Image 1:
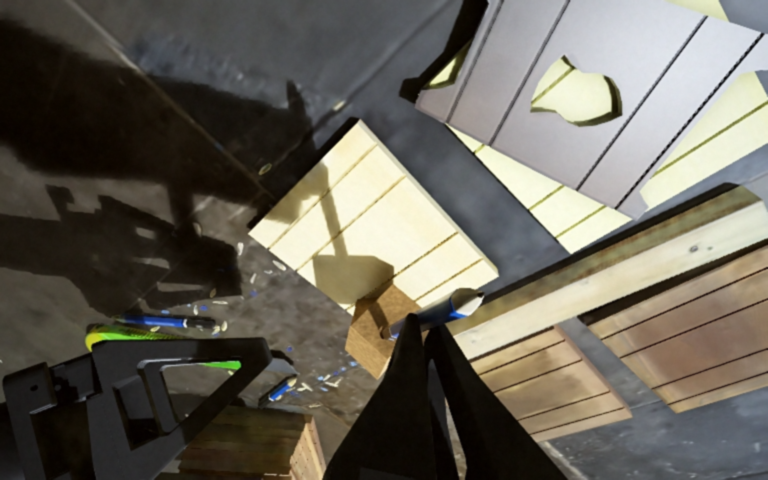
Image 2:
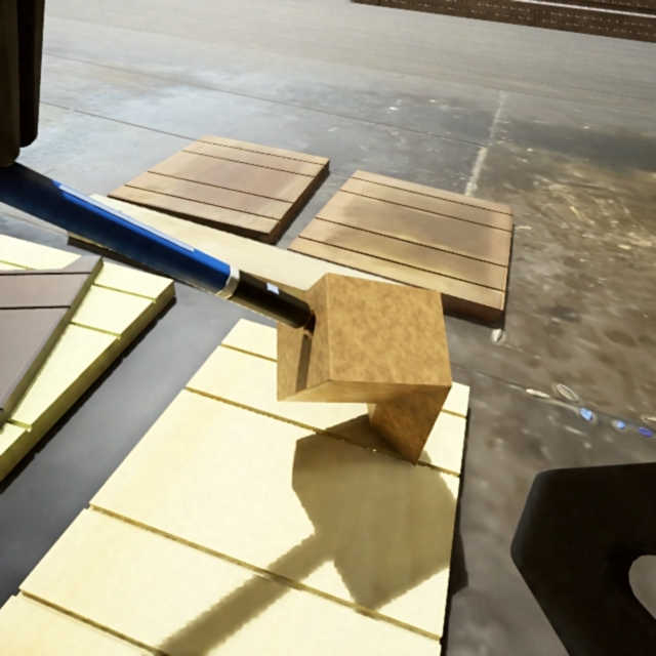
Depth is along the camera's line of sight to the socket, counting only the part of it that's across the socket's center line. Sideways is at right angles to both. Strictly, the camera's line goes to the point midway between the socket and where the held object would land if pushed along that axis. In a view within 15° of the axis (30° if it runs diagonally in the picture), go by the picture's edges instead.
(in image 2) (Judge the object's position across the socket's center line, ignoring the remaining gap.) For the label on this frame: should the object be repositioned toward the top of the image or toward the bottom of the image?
Bottom
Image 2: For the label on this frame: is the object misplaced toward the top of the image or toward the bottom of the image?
Top
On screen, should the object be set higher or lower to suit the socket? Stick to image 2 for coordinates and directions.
lower
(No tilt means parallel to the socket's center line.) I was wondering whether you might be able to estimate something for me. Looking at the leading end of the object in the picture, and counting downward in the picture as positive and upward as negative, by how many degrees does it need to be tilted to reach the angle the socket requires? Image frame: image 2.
-16°
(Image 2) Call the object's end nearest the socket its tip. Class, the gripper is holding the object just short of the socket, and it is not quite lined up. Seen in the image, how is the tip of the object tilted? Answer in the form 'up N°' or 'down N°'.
down 16°
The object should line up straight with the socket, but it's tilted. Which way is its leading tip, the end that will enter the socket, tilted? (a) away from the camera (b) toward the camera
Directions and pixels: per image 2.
a
